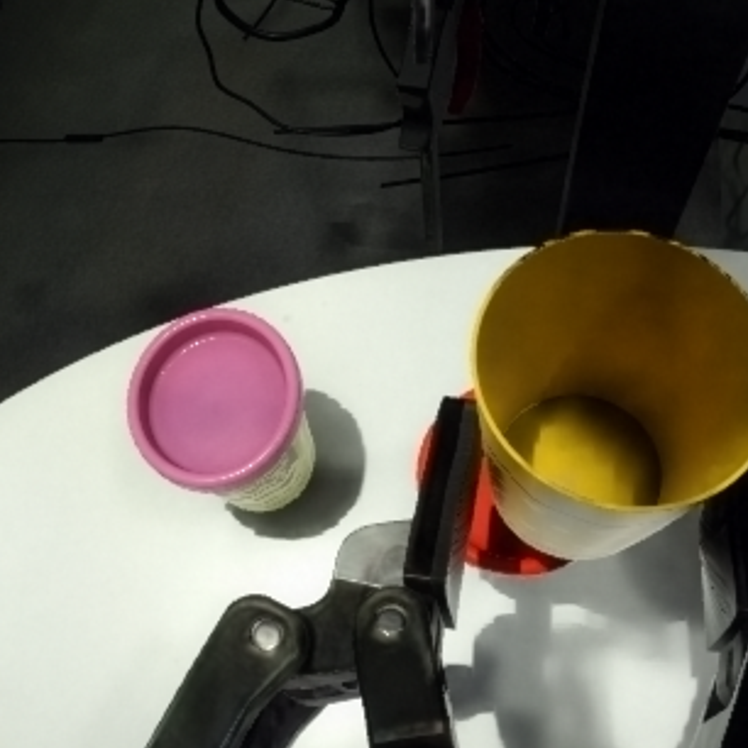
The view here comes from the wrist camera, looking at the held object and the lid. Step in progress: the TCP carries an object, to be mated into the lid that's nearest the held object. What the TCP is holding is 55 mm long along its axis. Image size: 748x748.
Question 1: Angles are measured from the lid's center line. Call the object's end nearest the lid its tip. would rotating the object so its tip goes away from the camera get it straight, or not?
yes
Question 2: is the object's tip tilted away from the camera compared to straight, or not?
no
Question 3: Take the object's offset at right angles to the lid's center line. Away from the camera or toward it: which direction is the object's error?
Toward the camera.
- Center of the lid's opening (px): (519, 472)
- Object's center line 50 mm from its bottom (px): (626, 372)
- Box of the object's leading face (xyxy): [488, 395, 662, 561]
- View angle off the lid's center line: 16°
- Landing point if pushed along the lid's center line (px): (563, 504)
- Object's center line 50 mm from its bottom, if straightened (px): (618, 384)
